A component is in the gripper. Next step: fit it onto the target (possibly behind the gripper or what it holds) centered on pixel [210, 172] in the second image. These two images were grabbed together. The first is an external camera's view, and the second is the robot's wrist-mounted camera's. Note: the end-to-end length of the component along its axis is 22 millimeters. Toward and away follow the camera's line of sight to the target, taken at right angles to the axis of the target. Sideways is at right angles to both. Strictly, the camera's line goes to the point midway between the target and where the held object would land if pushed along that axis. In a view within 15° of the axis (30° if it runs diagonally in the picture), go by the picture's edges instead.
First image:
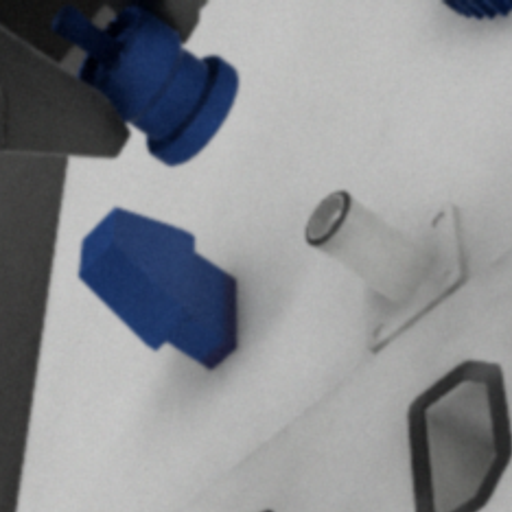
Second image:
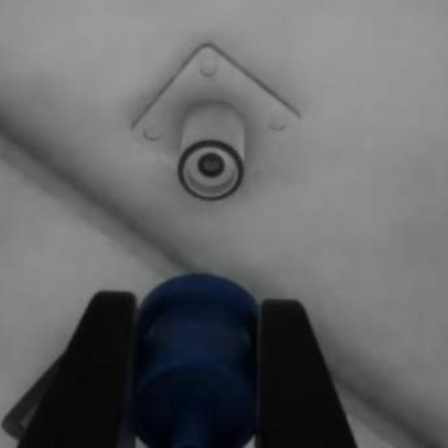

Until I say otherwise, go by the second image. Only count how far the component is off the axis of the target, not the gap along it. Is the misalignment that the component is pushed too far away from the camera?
Yes
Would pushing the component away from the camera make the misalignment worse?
Yes
